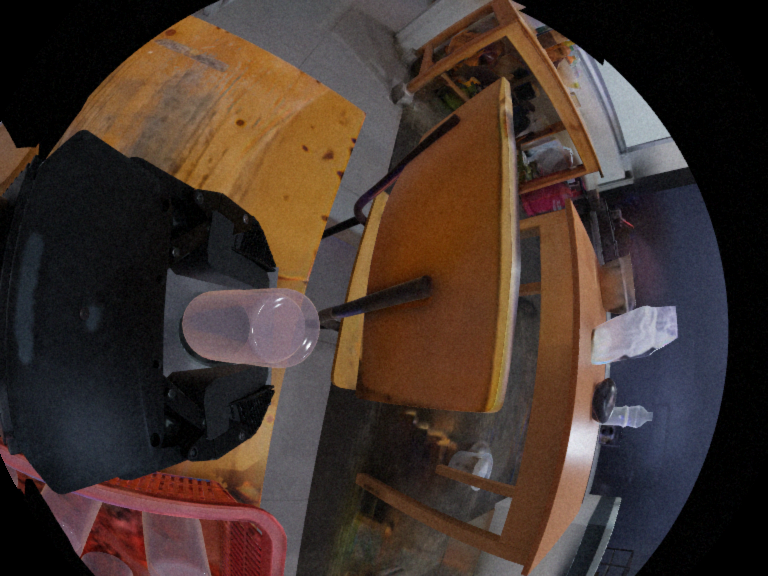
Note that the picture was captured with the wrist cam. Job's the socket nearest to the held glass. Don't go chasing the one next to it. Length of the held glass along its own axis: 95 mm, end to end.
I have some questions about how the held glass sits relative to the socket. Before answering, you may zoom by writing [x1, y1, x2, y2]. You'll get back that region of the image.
[140, 220, 310, 390]
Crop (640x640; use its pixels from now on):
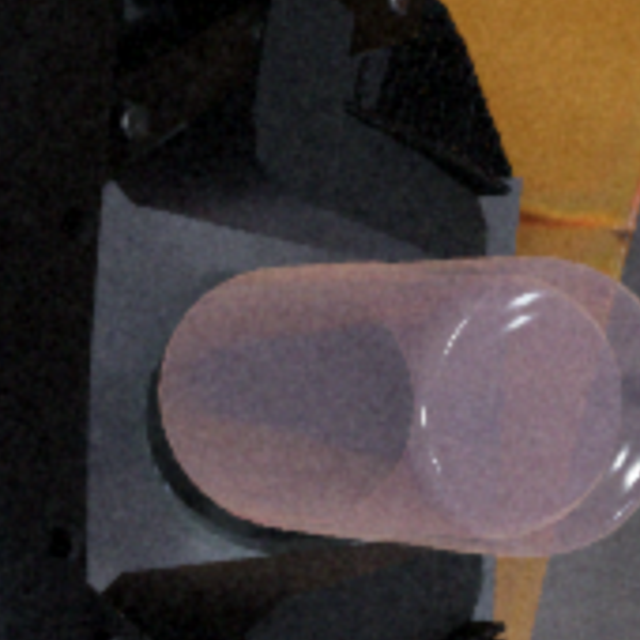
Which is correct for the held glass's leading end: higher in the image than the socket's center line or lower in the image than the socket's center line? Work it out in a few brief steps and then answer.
Leading end at (295, 397), socket at (288, 425)
Gap along the axis ≈ 12.7 mm
Pushed straight in, it lands at (289, 397)
Its miss has a component of 27.9 px toward the top of the picture
Scale that way ≈ 4.41 px/mm
Offset = 27.9 / 4.41 = 6.3 mm
Final answer: Higher
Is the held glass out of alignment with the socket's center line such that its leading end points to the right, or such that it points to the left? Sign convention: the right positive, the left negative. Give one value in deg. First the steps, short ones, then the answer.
Leading end at (295, 397)
50 mm back along its center line: (413, 406)
If it were straight, that would be at (329, 398)
The difference has a component of 87.3 px to the right
At about 5.33 px/mm, that's 87.3 / 5.33 = 16.4 mm
Its back end leans asin(16.4 / 50) = 19° that way, so its leading end points to the left
Final answer: -19
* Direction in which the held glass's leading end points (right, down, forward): [-0.86, 0.07, 0.51]
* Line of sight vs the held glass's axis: 26 degrees
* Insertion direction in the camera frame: [-0.64, 0.12, 0.76]
